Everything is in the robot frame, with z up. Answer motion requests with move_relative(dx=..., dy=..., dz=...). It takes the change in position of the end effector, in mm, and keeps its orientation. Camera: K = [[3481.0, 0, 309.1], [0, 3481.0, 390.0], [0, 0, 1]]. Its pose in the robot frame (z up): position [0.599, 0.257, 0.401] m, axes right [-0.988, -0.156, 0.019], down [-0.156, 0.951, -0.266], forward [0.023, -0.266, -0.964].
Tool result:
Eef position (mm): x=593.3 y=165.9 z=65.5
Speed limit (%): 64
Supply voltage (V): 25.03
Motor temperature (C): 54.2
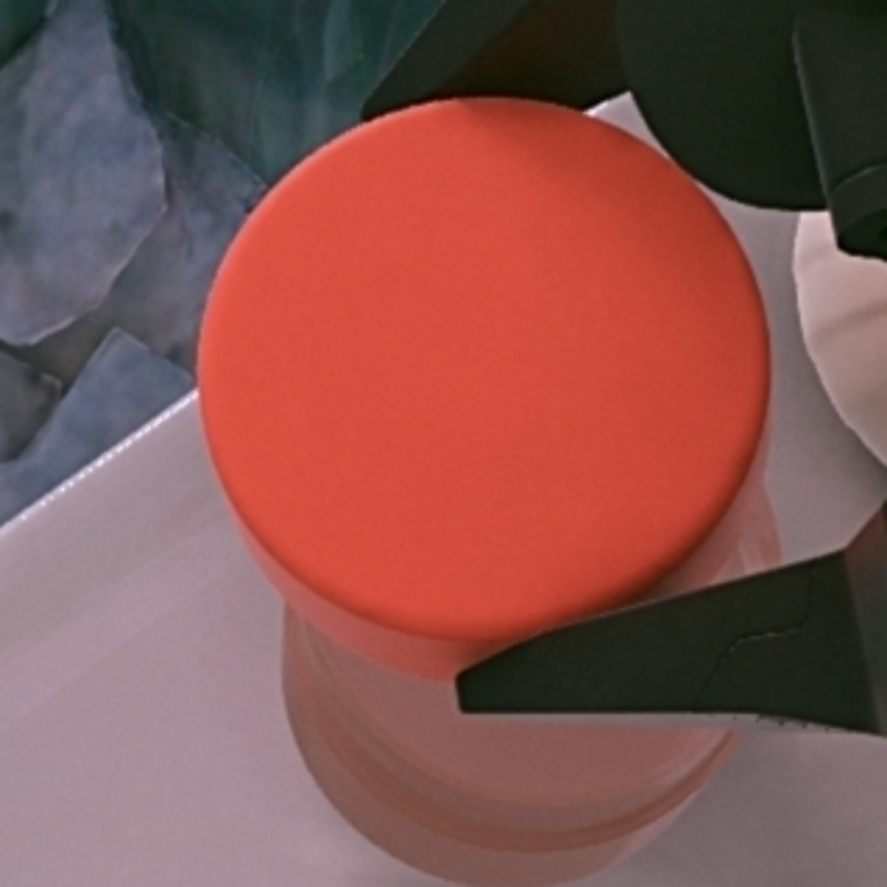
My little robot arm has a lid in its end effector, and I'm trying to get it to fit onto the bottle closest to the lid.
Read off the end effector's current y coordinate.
165.9
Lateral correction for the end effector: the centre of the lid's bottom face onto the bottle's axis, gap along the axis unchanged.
move_relative(dx=-7.9, dy=13.2, dz=0.0)
